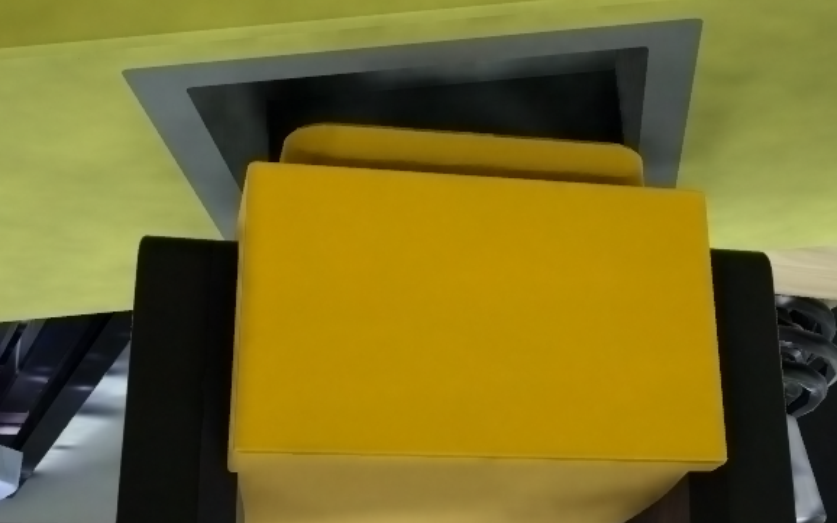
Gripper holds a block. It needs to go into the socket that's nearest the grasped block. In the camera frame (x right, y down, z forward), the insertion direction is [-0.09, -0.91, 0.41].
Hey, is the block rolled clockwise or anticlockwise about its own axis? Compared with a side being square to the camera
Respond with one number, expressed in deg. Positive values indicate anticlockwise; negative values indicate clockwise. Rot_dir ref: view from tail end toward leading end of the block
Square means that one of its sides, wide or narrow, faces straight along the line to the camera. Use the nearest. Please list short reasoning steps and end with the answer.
Across its leading end, its midline runs from (272, 188) to (602, 208)
Square to the camera, that would run from (272, 200) to (608, 197)
So it's rolled about 11° clockwise
Final answer: -11

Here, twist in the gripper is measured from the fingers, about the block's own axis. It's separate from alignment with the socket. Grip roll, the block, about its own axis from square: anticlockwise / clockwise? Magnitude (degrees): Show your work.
Across its leading end, its midline runs from (272, 188) to (602, 208)
Square in the fingers, that would run from (271, 192) to (605, 204)
So it's rolled about 4° clockwise
Final answer: clockwise, 4°

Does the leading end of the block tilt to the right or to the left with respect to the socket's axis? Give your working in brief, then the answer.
Leading end at (441, 198)
20 mm back along its center line: (443, 452)
If it were straight, that would be at (459, 451)
The difference has a component of 16.1 px to the left
At about 13.67 px/mm, that's 16.1 / 13.67 = 1.2 mm
Its tail end leans asin(1.2 / 20) = 3° that way, so its leading end points to the right
Final answer: right

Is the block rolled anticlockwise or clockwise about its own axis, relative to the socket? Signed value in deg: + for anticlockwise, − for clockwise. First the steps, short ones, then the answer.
Across its leading end, its midline runs from (272, 188) to (602, 208)
Matched to the socket, that would run from (274, 204) to (609, 192)
So it's rolled about 15° clockwise
Final answer: -15
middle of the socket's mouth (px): (436, 157)
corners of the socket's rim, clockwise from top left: (184, 87), (649, 46), (632, 211), (269, 244)
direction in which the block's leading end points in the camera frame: [-0.03, -0.91, 0.42]
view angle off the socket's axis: 67°
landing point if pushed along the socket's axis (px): (438, 156)
